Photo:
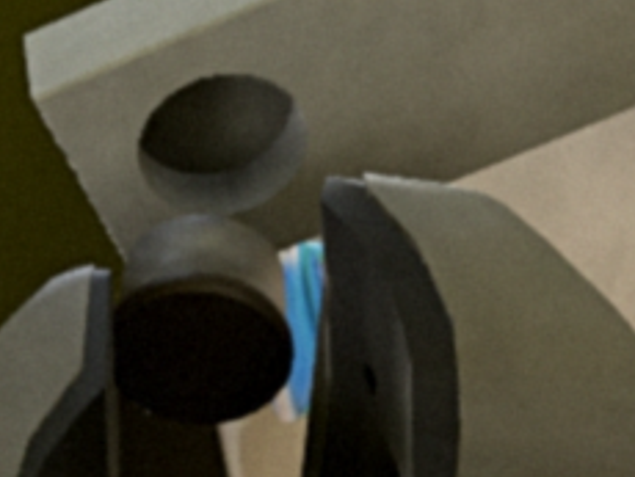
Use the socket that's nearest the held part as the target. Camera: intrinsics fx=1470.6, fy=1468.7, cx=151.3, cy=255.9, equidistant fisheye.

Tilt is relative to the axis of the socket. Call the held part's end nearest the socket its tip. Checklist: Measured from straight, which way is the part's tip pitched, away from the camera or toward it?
The tip is pitched 4° away from the camera.
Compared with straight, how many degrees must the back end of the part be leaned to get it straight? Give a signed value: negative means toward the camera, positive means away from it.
+4°
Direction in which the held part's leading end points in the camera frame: [0.07, -0.61, 0.79]
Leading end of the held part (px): (204, 280)
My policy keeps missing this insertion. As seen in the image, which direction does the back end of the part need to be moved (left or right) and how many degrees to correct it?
Right, 11 degrees
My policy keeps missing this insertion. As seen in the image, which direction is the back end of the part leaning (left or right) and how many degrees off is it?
Left, 11 degrees
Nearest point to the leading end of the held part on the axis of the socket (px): (239, 201)
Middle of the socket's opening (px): (223, 146)
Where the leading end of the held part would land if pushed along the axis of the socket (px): (189, 223)
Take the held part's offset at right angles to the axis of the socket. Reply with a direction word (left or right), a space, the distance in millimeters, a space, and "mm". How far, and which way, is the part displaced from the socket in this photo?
left 5 mm
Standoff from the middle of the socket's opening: 8 mm
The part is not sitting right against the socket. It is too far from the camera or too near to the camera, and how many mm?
Too far from the camera, by 8 mm.
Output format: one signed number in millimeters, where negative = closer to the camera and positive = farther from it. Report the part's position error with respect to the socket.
8
